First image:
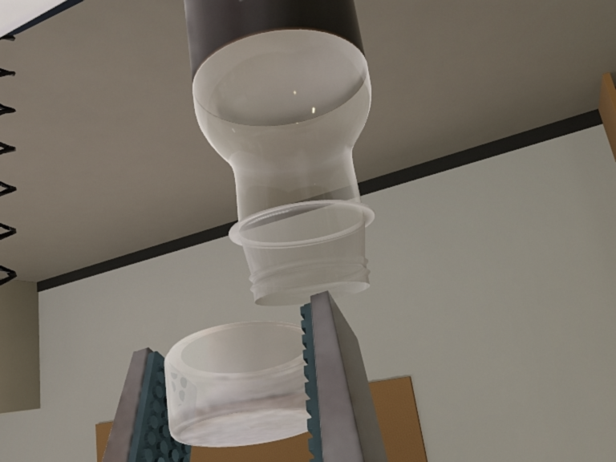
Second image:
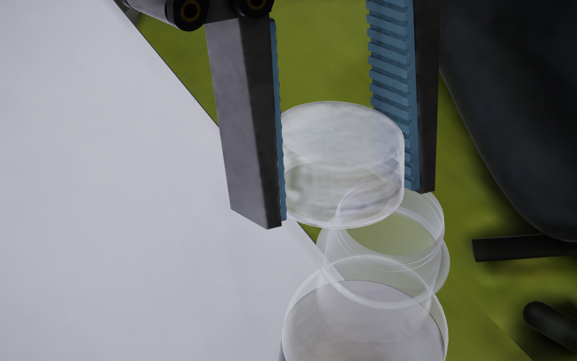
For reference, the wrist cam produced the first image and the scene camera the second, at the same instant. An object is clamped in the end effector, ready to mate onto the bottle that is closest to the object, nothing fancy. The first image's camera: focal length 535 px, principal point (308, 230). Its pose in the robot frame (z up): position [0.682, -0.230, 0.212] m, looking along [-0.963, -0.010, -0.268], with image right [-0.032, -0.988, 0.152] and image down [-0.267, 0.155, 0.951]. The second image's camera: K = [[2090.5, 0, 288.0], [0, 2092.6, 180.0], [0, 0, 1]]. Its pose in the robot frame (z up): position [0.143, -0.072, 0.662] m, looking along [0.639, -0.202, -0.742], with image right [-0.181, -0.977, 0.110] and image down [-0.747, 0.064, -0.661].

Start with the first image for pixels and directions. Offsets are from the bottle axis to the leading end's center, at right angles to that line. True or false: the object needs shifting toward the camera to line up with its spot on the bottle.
True
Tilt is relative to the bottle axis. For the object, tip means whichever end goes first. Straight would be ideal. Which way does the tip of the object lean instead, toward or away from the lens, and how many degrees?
Away from the lens, 17°
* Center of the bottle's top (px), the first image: (310, 283)
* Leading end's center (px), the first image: (245, 351)
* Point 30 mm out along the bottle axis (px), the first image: (328, 395)
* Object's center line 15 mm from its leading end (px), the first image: (250, 408)
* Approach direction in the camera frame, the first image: [-0.15, -0.95, 0.27]
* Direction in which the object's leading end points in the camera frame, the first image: [-0.14, -0.83, 0.53]
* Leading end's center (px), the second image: (332, 191)
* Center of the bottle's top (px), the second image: (390, 221)
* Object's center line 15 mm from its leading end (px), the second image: (335, 148)
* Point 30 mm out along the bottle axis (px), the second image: (405, 154)
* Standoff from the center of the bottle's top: 15 mm
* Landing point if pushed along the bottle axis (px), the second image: (325, 225)
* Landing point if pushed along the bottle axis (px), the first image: (238, 295)
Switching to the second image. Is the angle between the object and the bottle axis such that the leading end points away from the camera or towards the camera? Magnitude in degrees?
16° towards
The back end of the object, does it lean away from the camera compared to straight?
Yes
